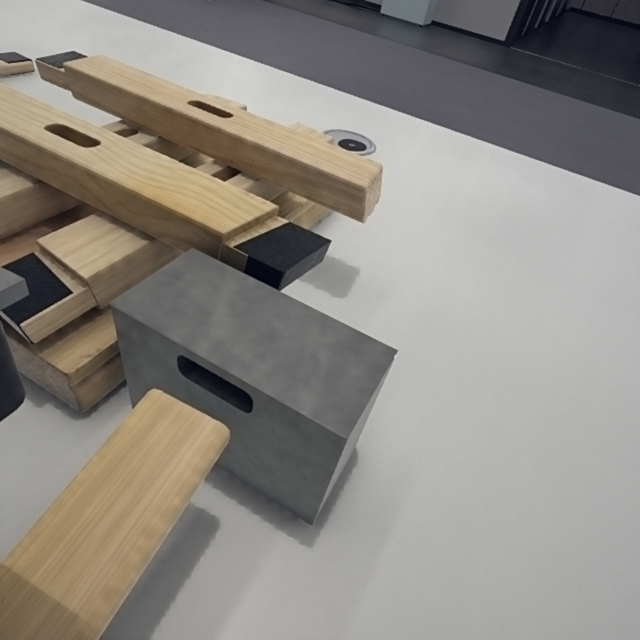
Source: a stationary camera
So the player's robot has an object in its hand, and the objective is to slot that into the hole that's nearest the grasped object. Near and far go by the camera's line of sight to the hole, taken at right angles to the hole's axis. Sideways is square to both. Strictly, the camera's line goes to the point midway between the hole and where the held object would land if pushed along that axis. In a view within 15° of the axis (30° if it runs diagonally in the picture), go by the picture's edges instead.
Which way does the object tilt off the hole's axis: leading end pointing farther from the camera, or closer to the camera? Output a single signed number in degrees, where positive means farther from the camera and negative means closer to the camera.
-6

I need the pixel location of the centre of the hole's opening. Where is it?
(214, 384)

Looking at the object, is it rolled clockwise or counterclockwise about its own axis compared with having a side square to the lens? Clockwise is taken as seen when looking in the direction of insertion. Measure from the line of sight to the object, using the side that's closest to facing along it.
Counterclockwise

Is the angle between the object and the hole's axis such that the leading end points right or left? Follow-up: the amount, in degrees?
7 deg left

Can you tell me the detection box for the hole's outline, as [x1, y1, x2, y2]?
[176, 355, 253, 413]

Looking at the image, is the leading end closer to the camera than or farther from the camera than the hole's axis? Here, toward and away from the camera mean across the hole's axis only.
Farther

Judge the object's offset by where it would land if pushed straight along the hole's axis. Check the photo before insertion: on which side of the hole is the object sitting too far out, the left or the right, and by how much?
The right, 1.0 mm

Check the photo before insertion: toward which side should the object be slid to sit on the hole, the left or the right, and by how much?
The left, 1.0 mm

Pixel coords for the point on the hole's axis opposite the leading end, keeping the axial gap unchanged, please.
(190, 408)

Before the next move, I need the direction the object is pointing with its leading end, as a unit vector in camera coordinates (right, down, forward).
[0.43, -0.67, 0.60]

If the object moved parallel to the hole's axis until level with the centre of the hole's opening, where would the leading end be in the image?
(214, 387)

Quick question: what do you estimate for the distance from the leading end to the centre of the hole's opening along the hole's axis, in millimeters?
11.0
